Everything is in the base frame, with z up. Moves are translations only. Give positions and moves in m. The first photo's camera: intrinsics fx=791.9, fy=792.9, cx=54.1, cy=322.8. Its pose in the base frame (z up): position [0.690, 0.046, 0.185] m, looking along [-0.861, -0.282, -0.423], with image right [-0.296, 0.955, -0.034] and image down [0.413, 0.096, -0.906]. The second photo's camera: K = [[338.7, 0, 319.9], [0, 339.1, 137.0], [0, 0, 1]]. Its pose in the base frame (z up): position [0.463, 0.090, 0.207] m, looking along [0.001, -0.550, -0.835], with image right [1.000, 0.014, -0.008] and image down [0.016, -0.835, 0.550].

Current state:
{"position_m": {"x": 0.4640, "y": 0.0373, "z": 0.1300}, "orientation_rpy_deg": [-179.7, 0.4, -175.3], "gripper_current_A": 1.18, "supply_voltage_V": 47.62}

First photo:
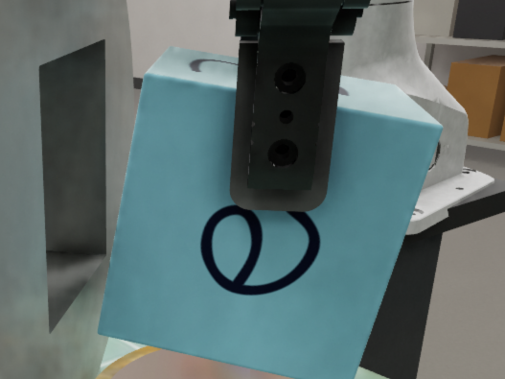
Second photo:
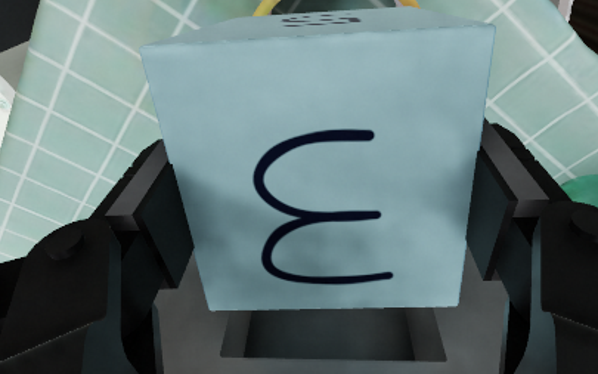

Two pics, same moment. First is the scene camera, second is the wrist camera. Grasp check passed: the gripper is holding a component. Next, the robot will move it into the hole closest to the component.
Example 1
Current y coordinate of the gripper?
0.0373 m

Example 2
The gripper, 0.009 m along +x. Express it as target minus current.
{"x": 0.0090, "y": 0.0000, "z": 0.0000}

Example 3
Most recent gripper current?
1.18 A

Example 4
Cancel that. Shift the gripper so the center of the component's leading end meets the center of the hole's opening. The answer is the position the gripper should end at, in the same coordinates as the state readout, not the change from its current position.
{"x": 0.4645, "y": 0.0206, "z": 0.1305}
